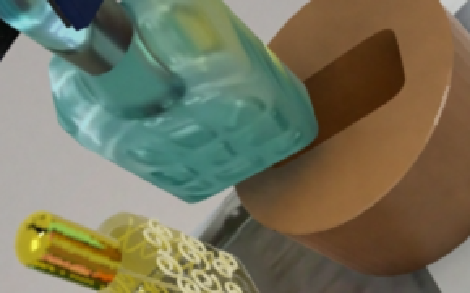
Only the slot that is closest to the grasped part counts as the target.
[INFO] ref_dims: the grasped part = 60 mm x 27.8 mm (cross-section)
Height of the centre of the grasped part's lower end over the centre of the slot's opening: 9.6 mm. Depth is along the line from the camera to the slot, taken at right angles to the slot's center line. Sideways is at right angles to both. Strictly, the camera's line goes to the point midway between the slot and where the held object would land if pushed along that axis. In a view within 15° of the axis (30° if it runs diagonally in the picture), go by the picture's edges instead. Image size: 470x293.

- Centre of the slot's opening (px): [327, 101]
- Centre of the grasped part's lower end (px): [245, 145]
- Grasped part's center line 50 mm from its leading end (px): [162, 84]
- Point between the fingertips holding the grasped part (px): [52, 16]
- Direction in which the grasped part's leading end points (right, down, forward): [0.44, 0.18, 0.88]
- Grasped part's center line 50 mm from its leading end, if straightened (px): [138, 81]
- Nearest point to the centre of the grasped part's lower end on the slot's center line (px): [311, 88]

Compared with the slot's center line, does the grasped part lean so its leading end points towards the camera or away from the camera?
Away

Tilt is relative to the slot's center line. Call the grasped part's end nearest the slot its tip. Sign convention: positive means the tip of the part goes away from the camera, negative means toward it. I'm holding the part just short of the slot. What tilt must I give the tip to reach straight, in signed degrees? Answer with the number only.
-13

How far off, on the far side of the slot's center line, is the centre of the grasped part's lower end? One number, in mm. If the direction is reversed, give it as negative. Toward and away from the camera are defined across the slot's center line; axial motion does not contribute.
14.6

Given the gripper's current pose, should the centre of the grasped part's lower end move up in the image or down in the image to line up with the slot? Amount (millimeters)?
Up, 30.0 mm

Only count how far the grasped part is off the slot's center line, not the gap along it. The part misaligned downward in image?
Yes

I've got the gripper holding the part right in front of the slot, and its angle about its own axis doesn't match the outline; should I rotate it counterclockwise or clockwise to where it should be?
Rotate it 4° clockwise.

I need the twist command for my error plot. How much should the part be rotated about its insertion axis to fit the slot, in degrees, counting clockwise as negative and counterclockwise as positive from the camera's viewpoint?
-4°
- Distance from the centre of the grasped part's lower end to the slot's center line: 33.3 mm
